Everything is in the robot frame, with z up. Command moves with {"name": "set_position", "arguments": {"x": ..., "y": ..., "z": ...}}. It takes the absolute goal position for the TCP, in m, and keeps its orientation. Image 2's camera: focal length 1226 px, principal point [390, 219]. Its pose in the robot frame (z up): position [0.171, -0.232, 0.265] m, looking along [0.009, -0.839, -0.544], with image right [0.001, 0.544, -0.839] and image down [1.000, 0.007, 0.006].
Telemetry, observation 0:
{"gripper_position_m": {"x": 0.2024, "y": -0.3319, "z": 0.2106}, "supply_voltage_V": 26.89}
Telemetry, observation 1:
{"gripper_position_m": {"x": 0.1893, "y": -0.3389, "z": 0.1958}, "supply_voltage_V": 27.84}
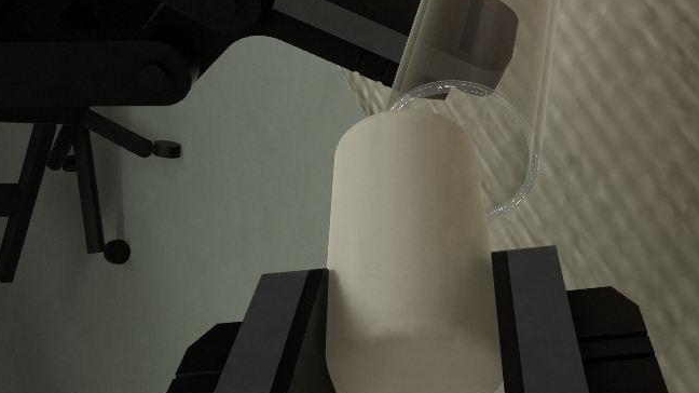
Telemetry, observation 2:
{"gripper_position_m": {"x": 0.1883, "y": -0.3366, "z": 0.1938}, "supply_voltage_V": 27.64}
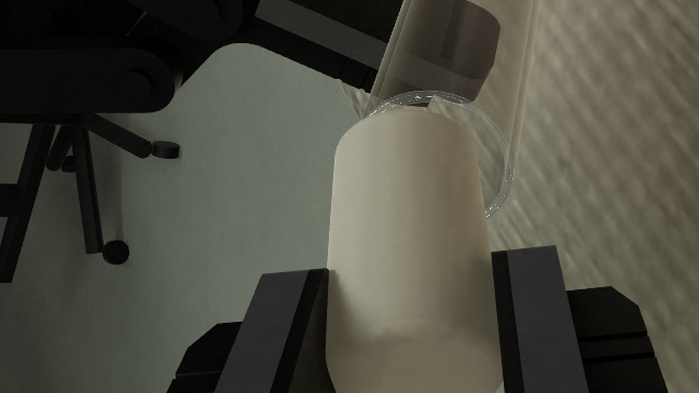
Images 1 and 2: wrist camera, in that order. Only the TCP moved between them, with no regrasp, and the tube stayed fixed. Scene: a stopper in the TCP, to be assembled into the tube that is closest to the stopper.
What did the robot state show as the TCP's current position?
{"x": 0.1883, "y": -0.3366, "z": 0.1938}
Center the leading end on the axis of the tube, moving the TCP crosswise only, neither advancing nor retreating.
{"name": "set_position", "arguments": {"x": 0.1924, "y": -0.3371, "z": 0.1903}}
